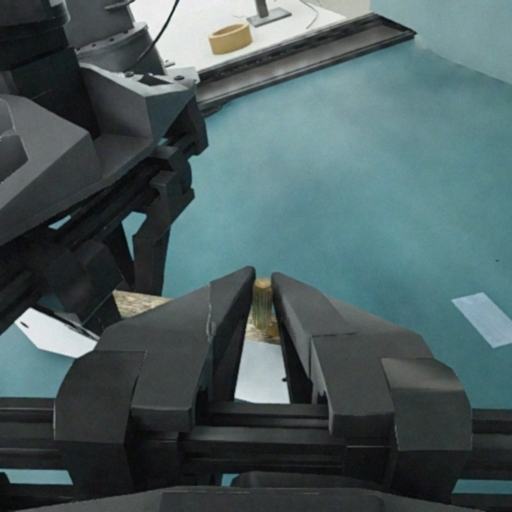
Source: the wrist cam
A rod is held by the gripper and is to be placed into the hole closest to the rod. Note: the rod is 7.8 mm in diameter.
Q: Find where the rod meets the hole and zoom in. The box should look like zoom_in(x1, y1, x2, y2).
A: zoom_in(200, 250, 300, 350)
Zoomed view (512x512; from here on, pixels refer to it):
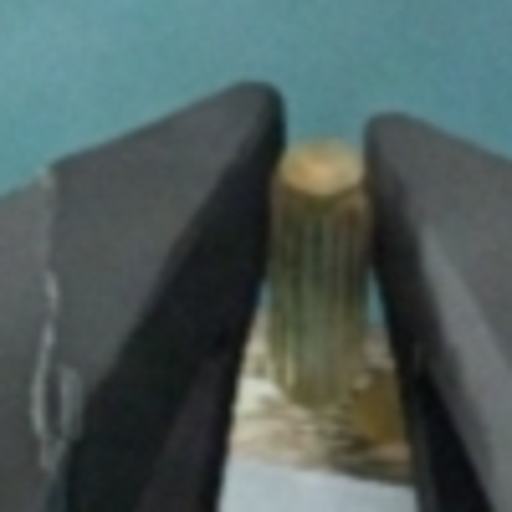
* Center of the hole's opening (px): x=400, y=405
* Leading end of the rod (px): x=315, y=384
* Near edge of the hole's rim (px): x=414, y=441
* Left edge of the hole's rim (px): x=353, y=422
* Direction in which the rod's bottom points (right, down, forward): [-0.02, 0.76, 0.65]
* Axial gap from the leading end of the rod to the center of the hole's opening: 2 mm
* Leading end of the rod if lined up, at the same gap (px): x=396, y=392

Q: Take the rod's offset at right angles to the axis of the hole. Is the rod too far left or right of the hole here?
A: left

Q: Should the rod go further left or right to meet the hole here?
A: right

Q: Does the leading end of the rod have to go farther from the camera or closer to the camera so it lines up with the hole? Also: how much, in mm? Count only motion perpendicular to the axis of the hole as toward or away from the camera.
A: Closer, 4 mm

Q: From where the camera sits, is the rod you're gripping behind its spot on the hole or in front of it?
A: Behind

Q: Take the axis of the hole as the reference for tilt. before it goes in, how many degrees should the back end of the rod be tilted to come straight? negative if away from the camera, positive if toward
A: -5.6°

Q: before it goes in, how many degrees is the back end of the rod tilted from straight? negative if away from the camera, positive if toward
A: +5.6°

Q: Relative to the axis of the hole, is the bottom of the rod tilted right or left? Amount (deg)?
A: Left, 14.9 degrees

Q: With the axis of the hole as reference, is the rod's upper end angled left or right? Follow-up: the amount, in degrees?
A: Right, 14.9 degrees
